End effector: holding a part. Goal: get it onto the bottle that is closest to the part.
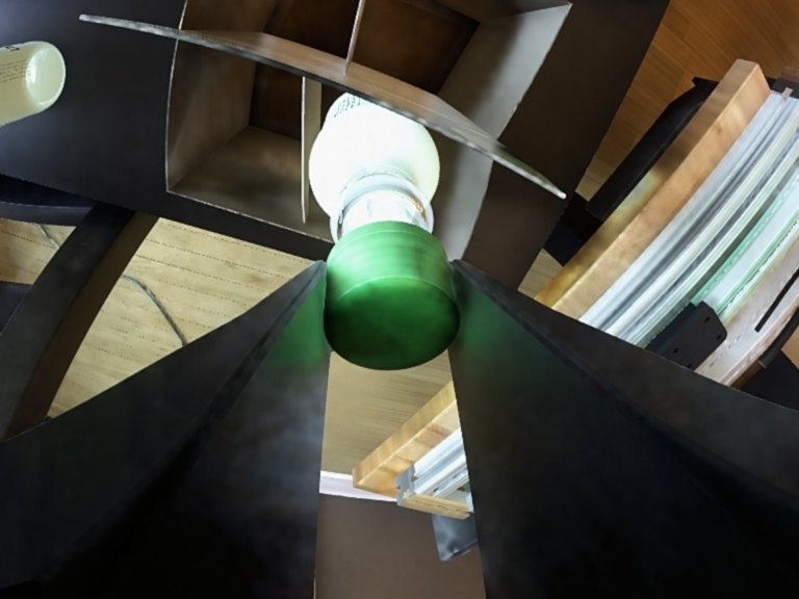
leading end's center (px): [387, 272]
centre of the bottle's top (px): [387, 258]
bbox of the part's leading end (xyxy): [326, 220, 448, 315]
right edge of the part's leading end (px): [448, 265]
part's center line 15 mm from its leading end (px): [392, 324]
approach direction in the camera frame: [-0.09, -0.56, 0.82]
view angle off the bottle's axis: 29°
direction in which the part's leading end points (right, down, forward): [-0.08, -0.68, 0.73]
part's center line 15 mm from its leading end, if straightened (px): [393, 315]
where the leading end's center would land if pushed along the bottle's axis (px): [386, 261]
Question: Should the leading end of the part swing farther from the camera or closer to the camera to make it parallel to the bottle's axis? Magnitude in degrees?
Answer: farther, 9°
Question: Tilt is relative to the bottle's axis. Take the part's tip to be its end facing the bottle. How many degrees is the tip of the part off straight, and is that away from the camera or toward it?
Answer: 9°, toward the camera
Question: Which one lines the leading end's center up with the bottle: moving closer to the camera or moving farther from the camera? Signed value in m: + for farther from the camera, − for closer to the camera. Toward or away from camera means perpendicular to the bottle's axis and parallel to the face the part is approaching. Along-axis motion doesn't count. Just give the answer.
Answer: -0.0007
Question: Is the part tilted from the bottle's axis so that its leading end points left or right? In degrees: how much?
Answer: right, 2°
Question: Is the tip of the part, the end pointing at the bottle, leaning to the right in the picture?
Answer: Yes
